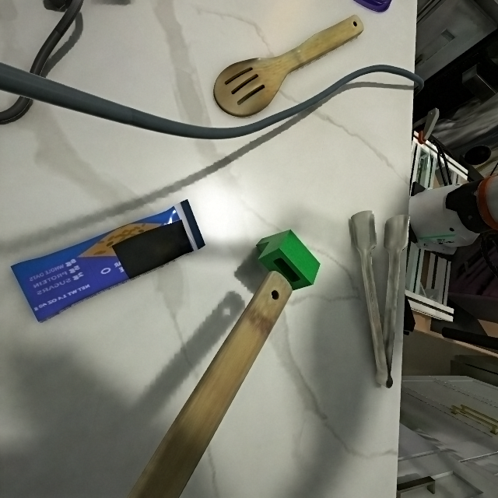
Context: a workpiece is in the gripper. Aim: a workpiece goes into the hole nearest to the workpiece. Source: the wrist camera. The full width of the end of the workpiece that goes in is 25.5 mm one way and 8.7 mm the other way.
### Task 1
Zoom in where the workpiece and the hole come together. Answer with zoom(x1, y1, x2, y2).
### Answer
zoom(180, 210, 350, 380)
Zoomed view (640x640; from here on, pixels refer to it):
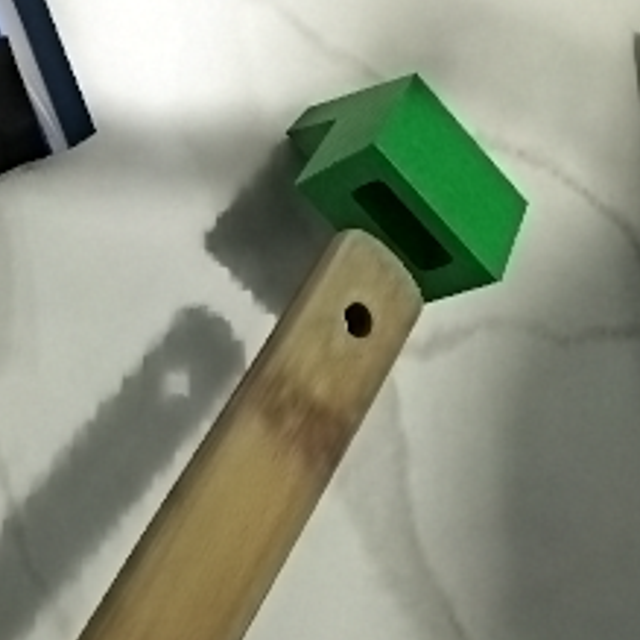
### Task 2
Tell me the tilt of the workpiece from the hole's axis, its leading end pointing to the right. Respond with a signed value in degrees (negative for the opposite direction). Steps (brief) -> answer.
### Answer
Leading end at (383, 256)
50 mm back along its center line: (271, 446)
If it were straight, that would be at (289, 446)
The difference has a component of 16.5 px to the left
At about 5.5 px/mm, that's 16.5 / 5.5 = 3.0 mm
Its back end leans asin(3.0 / 50) = 3° that way, so its leading end points to the right
Answer: 3
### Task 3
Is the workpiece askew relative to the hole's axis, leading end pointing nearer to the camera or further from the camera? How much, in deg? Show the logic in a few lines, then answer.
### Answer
If it were straight, the workpiece would be seen about 50° from end-on
It's seen about 56° from end-on
Its back end leans 56 - 50 = 6° further from the camera, so its leading end points nearer to the camera
Answer: Nearer, 6°
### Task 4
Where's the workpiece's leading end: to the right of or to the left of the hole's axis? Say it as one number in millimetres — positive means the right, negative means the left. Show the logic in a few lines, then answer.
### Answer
Leading end at (383, 256), hole at (401, 227)
Gap along the axis ≈ 10.8 mm
Pushed straight in, it lands at (400, 224)
Its miss has a component of 2.8 px to the left
Scale that way ≈ 4.38 px/mm
Offset = 2.8 / 4.38 = 0.6 mm
Answer: -0.6
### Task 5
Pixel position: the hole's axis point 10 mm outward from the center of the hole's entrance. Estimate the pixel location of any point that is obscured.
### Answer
(387, 256)
